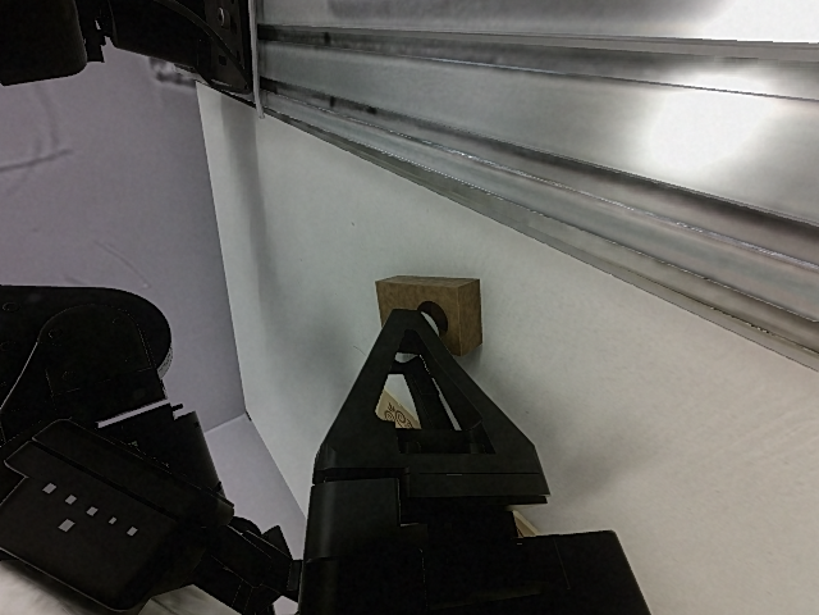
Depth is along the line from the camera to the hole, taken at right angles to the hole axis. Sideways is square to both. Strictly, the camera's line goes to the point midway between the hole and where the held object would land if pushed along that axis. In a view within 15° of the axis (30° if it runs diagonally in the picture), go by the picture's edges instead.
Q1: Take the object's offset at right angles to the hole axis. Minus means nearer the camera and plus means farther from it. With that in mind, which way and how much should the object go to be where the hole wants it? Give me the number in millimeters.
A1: -4 mm
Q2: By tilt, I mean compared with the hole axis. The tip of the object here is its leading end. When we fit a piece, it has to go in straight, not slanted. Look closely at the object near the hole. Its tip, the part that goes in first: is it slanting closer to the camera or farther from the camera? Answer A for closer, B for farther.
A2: A
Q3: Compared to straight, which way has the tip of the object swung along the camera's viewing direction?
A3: Toward the camera
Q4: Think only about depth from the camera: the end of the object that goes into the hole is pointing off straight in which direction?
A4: Toward the camera
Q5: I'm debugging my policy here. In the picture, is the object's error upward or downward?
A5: Downward
